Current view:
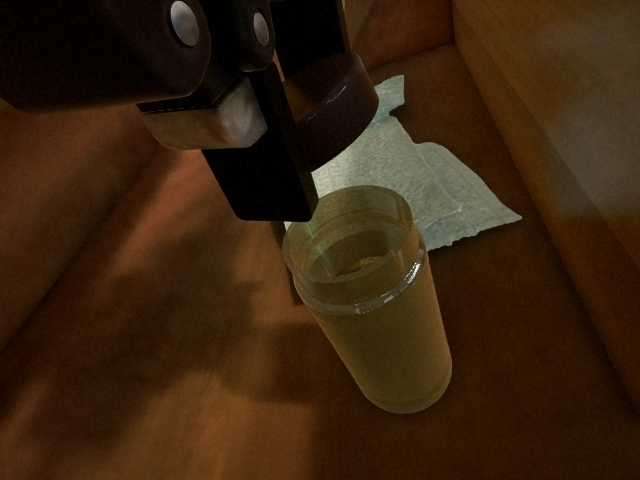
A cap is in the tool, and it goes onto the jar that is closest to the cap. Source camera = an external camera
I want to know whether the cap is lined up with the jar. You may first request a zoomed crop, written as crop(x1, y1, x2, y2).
crop(190, 10, 480, 300)
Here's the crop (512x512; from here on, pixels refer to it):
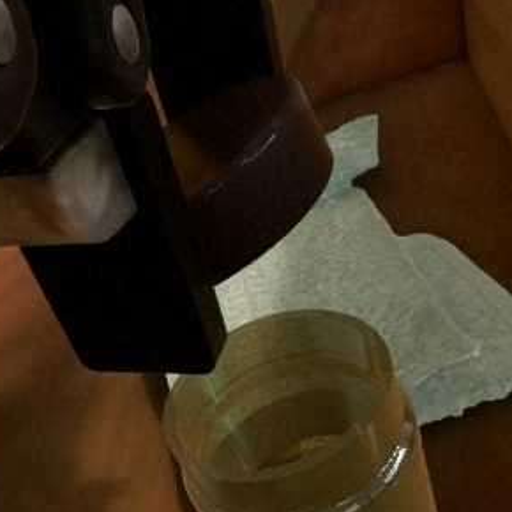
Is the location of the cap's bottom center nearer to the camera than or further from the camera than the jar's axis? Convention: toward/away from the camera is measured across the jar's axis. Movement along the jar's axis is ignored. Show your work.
Bottom at (209, 223), jar at (271, 385)
Gap along the axis ≈ 20.5 mm
Pushed straight on, it lands at (248, 320)
Its miss has a component of 68.1 px further from the camera
Scale that way ≈ 3.5 px/mm
Offset = 68.1 / 3.5 = 19.5 mm
Final answer: Further
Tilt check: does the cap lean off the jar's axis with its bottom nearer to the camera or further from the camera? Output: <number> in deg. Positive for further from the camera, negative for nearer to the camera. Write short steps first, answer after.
If it were straight, the cap would be seen about 65° from end-on
It's seen about 70° from end-on
Its tail end leans 70 - 65 = 5° further from the camera, so its bottom points nearer to the camera
Final answer: -5
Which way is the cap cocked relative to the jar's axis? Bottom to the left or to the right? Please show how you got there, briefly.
Bottom at (209, 223)
10 mm back along its center line: (176, 170)
If it were straight, that would be at (187, 166)
The difference has a component of 11.2 px to the left
At about 6.51 px/mm, that's 11.2 / 6.51 = 1.7 mm
Its tail end leans asin(1.7 / 10) = 10° that way, so its bottom points to the right
Final answer: Right
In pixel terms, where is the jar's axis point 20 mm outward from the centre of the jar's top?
(230, 285)
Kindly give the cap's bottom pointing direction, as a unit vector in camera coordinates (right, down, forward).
[0.50, 0.66, 0.56]
